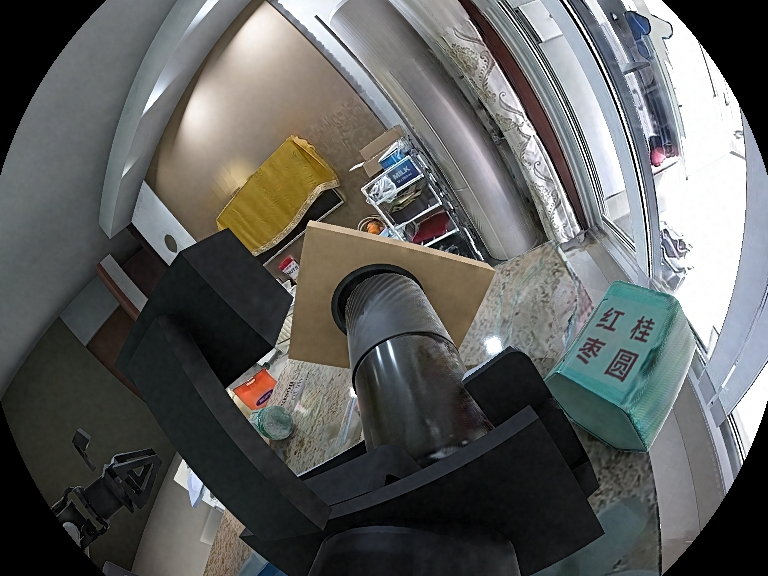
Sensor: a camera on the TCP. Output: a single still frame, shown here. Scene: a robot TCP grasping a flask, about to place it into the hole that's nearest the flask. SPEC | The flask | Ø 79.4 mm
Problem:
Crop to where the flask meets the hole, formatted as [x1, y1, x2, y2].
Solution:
[210, 170, 580, 540]
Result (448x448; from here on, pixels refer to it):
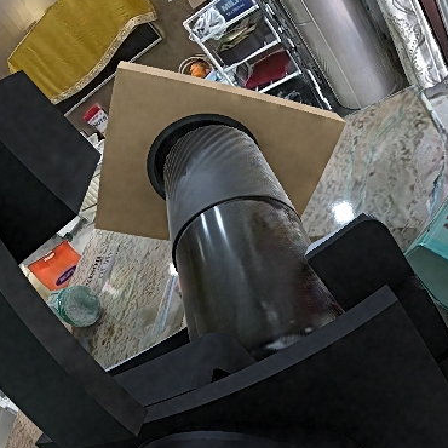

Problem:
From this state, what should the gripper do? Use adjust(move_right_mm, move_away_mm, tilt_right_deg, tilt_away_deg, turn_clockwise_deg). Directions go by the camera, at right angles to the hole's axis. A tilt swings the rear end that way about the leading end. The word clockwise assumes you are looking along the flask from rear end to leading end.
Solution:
adjust(-6.5, 0.8, -3, 2, 0)

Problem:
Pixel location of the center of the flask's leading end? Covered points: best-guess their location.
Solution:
(213, 171)

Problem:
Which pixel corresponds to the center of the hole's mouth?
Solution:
(204, 166)

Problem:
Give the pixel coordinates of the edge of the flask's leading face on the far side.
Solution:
(221, 210)

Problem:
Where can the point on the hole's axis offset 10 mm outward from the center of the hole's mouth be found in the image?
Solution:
(205, 173)

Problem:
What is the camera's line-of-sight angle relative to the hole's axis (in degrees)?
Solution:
32.0°

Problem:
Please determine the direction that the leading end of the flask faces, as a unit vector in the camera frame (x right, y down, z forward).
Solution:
[-0.15, -0.41, 0.90]

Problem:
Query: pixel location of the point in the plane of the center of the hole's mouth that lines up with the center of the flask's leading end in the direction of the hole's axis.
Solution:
(212, 164)
